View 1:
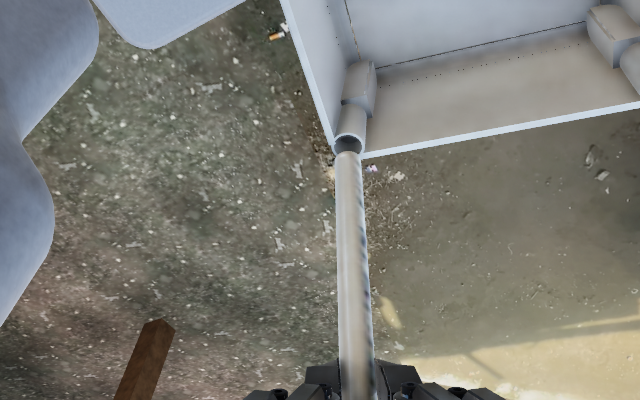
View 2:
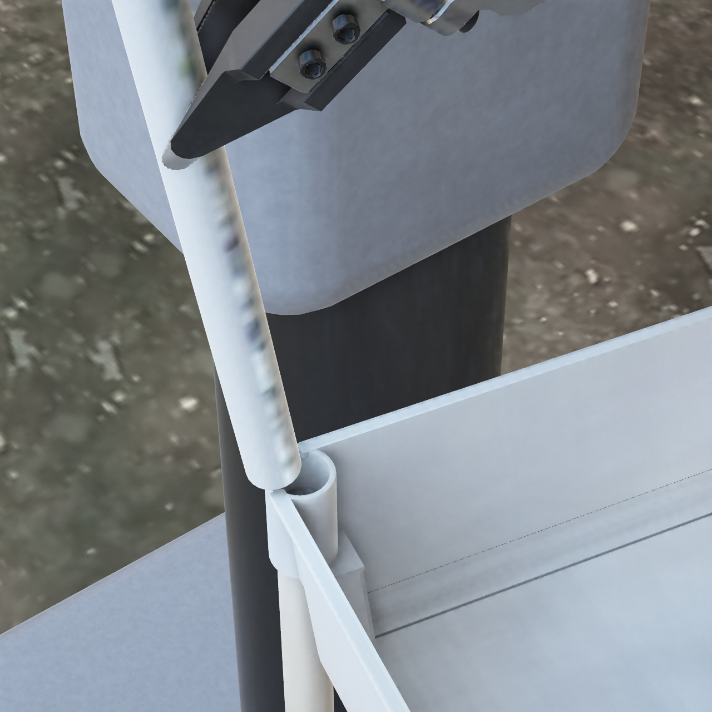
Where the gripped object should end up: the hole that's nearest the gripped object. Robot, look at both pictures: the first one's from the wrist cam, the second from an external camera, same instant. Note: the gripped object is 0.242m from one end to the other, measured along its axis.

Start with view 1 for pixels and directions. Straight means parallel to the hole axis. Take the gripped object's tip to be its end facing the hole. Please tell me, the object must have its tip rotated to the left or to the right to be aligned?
To the right.
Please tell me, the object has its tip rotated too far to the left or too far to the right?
Too far to the left.
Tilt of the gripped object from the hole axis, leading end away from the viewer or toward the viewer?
Toward
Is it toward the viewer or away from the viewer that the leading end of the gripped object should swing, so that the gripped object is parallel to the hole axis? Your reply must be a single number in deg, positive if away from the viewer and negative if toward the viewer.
7
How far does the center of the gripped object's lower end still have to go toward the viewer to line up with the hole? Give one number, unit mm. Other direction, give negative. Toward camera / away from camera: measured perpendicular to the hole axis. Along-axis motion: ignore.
6.6
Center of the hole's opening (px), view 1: (347, 146)
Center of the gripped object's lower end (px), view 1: (347, 160)
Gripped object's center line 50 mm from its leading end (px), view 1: (351, 231)
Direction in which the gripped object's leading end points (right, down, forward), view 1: [0.00, -0.74, 0.68]
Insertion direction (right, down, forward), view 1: [0.09, -0.64, 0.76]
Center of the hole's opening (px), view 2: (300, 472)
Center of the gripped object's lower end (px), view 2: (273, 467)
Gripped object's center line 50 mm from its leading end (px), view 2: (240, 342)
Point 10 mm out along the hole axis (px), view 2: (299, 445)
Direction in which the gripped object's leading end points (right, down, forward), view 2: [0.12, 0.63, 0.77]
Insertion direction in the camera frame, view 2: [0.01, 0.71, 0.70]
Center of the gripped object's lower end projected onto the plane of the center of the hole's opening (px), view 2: (274, 476)
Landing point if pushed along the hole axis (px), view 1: (348, 156)
